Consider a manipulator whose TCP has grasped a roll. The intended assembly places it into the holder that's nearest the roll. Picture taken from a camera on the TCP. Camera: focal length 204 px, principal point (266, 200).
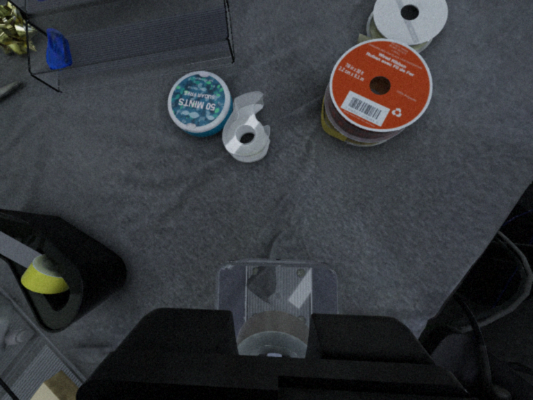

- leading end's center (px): (275, 346)
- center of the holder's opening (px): (276, 329)
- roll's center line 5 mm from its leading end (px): (275, 352)
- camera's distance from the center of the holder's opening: 18.9 cm
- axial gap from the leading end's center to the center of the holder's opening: 21 mm
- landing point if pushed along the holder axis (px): (276, 329)
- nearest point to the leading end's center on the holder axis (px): (275, 345)
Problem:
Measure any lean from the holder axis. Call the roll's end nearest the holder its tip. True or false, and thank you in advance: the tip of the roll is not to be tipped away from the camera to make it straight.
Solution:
False
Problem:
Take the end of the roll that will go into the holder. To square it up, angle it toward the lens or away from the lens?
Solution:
Away from the lens
